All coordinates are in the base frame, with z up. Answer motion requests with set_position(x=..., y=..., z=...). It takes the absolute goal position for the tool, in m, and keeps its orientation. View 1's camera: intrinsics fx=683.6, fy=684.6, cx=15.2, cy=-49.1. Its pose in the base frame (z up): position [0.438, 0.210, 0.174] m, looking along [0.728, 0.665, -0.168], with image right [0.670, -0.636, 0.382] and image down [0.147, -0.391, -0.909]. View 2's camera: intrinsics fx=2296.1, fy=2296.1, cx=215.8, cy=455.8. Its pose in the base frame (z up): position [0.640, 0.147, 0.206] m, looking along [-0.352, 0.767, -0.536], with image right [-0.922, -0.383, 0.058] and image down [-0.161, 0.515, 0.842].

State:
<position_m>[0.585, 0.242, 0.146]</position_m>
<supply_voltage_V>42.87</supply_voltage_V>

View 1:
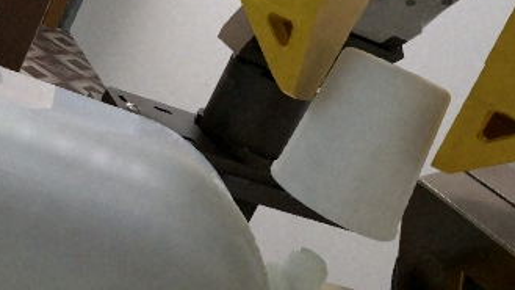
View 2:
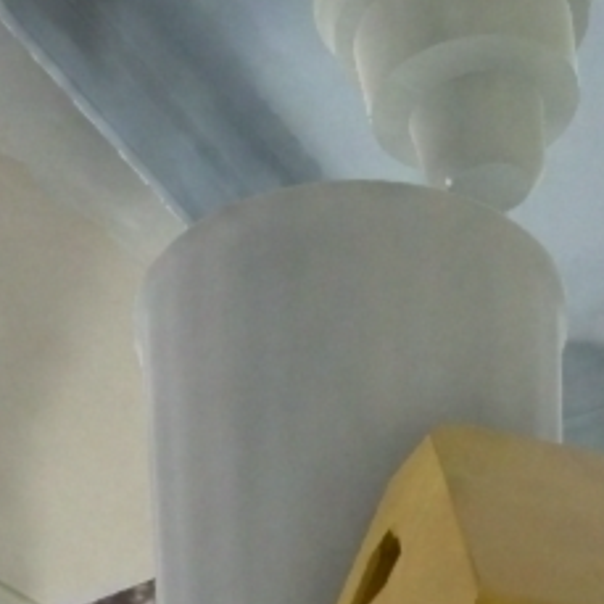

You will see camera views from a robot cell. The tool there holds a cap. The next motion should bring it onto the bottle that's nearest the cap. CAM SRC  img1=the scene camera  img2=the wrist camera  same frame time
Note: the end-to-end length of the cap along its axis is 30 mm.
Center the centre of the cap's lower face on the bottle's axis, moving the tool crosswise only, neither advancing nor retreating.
set_position(x=0.577, y=0.238, z=0.146)
